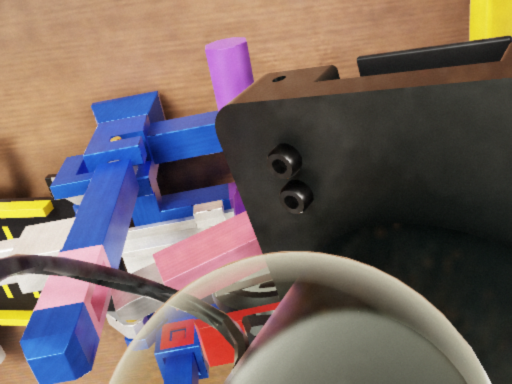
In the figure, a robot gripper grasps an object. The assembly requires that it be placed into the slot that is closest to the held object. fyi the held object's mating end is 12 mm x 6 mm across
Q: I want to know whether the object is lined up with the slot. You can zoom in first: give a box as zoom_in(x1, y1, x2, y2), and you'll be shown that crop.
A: zoom_in(40, 154, 270, 384)
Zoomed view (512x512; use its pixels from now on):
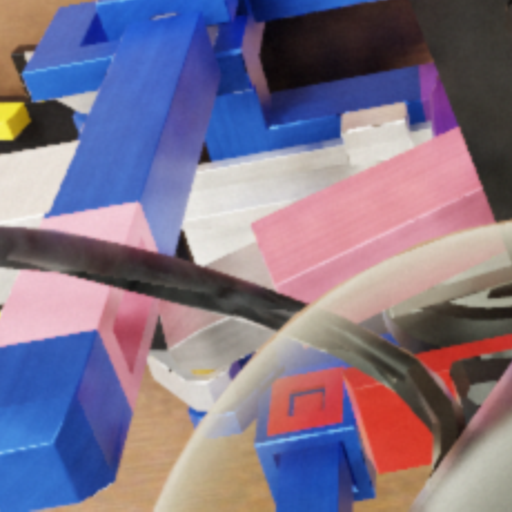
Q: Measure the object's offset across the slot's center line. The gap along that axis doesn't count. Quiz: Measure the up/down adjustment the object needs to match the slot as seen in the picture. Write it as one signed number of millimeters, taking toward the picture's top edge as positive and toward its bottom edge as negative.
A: +4.4 mm
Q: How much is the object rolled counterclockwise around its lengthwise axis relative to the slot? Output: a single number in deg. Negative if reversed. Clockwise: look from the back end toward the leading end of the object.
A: 0.9
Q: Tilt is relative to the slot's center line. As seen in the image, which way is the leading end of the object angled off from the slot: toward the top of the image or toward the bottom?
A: bottom
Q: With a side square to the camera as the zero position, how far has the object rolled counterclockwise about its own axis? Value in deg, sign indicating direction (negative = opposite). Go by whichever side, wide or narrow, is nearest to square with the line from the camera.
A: 35.5
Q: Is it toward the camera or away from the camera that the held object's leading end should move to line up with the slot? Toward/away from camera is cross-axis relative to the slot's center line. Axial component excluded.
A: toward
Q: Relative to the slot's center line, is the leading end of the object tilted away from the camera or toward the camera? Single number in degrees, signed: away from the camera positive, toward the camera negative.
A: -9.8
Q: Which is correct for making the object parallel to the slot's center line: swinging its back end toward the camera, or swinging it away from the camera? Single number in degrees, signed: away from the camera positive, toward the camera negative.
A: -9.8
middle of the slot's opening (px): (135, 303)
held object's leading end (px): (167, 336)
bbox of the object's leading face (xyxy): [154, 297, 182, 377]
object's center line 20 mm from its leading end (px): (328, 260)
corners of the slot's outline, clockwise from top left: (138, 236), (155, 281), (131, 375), (112, 328)
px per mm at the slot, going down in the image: 9.0
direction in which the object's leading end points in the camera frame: [-0.89, 0.41, -0.19]
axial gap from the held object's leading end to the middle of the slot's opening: 2.2 mm
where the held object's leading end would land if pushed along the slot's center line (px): (149, 340)
